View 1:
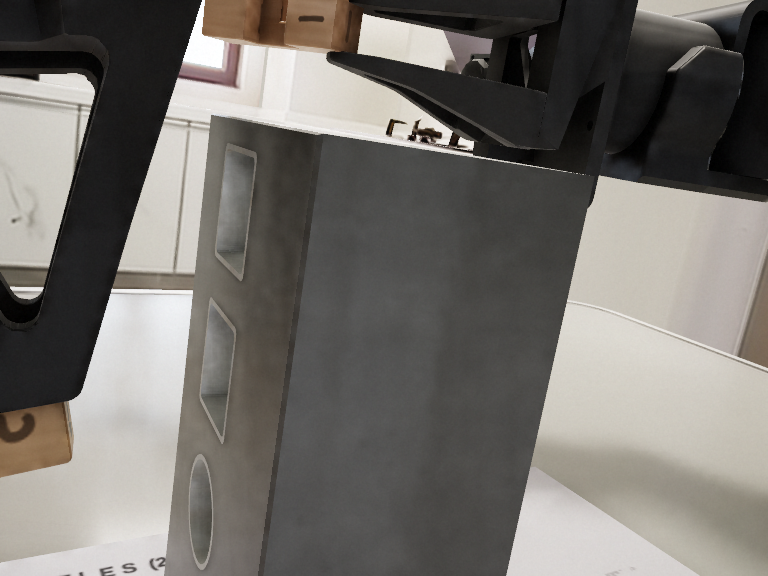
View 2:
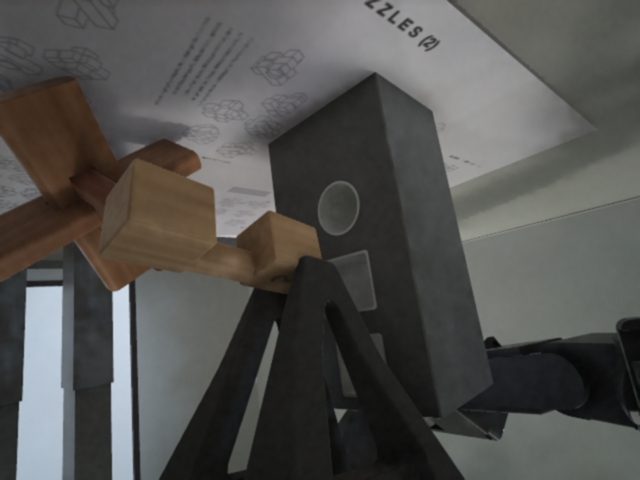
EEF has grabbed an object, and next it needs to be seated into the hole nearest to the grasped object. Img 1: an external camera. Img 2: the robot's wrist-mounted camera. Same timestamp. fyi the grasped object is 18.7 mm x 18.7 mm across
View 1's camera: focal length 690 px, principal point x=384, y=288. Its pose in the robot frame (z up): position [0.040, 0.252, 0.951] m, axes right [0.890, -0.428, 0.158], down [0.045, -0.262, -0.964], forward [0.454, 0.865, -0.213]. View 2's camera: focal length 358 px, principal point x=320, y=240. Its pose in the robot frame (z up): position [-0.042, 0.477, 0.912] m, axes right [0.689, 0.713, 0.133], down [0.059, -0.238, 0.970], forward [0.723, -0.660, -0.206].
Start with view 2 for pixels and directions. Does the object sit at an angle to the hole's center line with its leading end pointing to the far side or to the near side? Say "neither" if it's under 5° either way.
neither
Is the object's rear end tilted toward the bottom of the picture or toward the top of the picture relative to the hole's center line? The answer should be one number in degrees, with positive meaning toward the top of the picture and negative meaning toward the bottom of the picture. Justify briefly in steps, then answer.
Leading end at x=302, y=261
50 mm back along its center line: x=165, y=221
If it were straight, that would be at x=161, y=258
The difference has a component of 37.5 px toward the top of the picture
At about 3.86 px/mm, that's 37.5 / 3.86 = 9.7 mm
Its rear end leans asin(9.7 / 50) = 11° that way, so its leading end points toward the bottom of the picture
Answer: 11
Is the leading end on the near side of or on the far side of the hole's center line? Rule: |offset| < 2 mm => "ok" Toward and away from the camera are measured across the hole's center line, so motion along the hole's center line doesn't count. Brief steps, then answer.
View 2: leading end at x=302, y=261, hole at x=349, y=283
View 1: leading end at x=66, y=403, hole at x=216, y=367
Let g be the gap along the axis, d the offset away from view 2's camera, and s the offset downward in view 2
s ≈ -8.5 mm
In view 2 it looks 15.9 mm out along the axis: 0.63 g + 0.78 d + 0.04 s = 15.9
In view 1 it looks 27.6 mm out along the axis: 0.97 g - 0.2 d - 0.12 s = 27.6
Solving: g = 27.2 mm, d = -1.1 mm
Answer: ok
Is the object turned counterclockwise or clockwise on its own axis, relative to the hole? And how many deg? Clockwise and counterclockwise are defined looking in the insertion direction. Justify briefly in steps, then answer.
Across its leading end, its midline runs from x=298, y=239 to x=307, y=285
Matched to the hole, that would run from x=303, y=237 to x=302, y=287
So it's rolled about 15° counterclockwise
Answer: Counterclockwise, 15°
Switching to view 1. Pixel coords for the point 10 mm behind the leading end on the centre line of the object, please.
x=8, y=414
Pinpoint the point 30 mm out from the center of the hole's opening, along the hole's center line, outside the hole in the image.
x=52, y=368
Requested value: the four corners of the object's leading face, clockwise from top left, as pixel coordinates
x=61, y=351, x=75, y=441, x=73, y=463, x=57, y=360
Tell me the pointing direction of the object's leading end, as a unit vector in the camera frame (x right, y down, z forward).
[0.91, -0.14, 0.39]
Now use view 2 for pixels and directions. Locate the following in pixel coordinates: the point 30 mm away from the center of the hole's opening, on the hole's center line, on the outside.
x=295, y=285
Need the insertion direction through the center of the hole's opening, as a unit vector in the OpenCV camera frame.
[0.69, 0.06, 0.72]
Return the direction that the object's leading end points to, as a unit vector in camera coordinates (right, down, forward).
[0.69, 0.25, 0.68]
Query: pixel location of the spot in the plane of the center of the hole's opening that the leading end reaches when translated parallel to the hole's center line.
x=350, y=262
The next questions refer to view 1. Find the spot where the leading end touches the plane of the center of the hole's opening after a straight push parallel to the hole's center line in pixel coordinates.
x=209, y=399
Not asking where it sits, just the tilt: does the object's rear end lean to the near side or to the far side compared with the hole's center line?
Far side
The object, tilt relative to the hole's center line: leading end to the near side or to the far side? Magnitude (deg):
Near side, 5°
